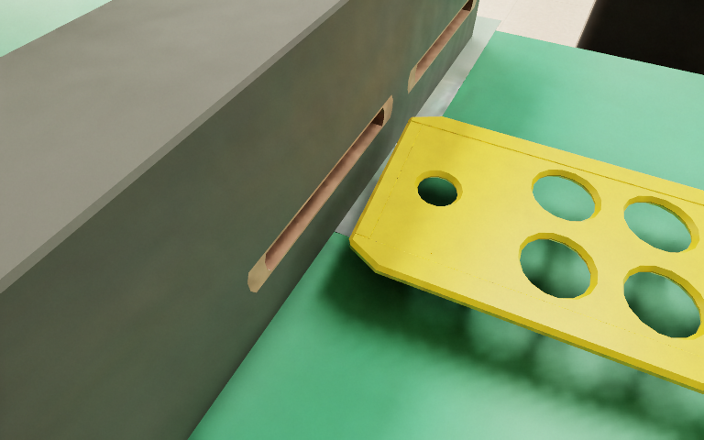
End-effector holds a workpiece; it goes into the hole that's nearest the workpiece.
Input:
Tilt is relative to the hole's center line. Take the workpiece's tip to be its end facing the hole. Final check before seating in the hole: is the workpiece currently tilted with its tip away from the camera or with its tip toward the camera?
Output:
It is tilted with its tip 7.2° toward the camera.

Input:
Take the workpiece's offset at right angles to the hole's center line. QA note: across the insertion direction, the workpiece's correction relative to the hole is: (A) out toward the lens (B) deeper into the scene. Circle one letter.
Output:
A

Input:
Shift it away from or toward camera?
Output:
Toward

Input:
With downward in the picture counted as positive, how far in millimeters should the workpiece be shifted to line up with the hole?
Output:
+5.3 mm

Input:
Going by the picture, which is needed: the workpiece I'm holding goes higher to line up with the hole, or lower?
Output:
lower

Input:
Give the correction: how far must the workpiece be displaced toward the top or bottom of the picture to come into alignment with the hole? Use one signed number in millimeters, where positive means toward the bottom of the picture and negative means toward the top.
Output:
+5.3 mm

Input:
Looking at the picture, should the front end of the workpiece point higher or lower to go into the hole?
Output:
higher

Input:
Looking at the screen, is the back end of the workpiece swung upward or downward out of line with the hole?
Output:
upward

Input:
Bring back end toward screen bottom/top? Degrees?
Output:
Toward screen bottom, 2.1°
